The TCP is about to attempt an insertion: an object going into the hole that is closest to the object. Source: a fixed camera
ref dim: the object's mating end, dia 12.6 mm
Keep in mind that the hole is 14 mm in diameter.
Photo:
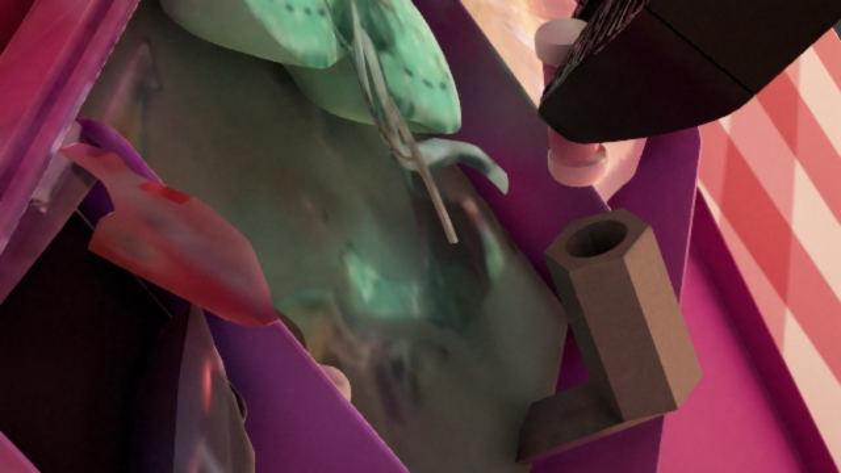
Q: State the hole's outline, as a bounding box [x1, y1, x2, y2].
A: [565, 220, 627, 257]

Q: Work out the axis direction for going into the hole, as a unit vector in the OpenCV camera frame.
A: [0.34, 0.82, 0.47]

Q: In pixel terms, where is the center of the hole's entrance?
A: [596, 238]

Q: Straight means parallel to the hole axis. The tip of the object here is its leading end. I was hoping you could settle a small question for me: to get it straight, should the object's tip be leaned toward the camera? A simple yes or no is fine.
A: Yes

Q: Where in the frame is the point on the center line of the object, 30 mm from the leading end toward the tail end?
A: [573, 46]

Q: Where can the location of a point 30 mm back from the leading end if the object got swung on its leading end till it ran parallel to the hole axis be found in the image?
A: [534, 49]

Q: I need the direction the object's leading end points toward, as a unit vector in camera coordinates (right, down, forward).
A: [0.08, 0.83, 0.55]

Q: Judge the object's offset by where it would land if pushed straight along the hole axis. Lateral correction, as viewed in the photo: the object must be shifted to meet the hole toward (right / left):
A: Left

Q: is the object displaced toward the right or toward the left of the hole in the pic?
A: toward the right

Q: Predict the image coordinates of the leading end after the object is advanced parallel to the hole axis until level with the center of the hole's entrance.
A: [603, 238]

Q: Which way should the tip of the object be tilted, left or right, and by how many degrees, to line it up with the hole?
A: Right, 15 degrees

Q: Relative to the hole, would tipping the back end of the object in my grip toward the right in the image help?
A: No

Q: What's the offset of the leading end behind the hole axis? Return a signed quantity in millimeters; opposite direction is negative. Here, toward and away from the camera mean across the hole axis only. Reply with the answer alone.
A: -1.1

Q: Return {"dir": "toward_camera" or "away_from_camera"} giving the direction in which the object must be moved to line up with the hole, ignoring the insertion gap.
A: {"dir": "away_from_camera"}

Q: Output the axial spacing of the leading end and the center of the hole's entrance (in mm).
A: 17.1 mm

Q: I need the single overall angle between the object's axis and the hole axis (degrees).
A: 16°
